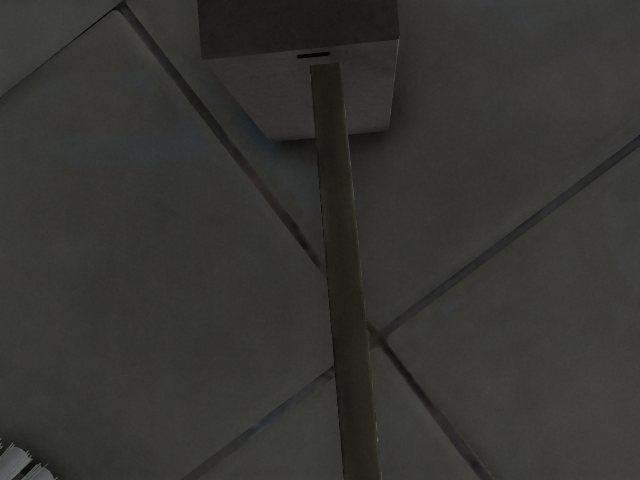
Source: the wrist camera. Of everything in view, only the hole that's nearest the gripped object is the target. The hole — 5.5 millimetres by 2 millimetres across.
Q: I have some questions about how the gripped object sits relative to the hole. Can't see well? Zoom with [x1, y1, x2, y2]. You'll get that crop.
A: [230, 0, 480, 250]
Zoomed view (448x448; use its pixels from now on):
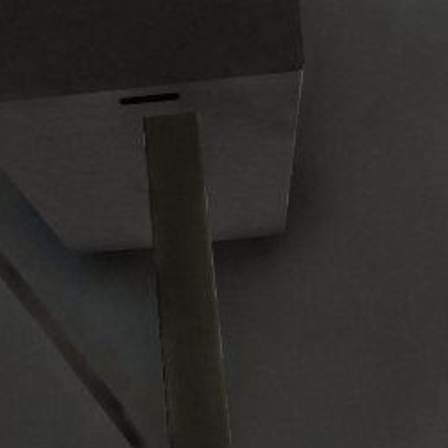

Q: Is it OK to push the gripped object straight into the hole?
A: Not yet. Swing the gripped object's rear end 13.9° farther from the camera, pivoting on its leading end. Shift the gripped object 2 mm left and 4 mm farther from the camera. Then guide it straight in.
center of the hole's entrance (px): (149, 98)
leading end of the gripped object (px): (170, 118)
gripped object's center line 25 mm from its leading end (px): (195, 390)
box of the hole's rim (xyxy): [117, 92, 180, 105]
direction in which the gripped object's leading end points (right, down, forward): [-0.08, -0.95, 0.29]
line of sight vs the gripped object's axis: 58.6°
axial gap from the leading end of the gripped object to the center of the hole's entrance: 3 mm
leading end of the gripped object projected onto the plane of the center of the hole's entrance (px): (167, 81)
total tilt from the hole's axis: 13.9°
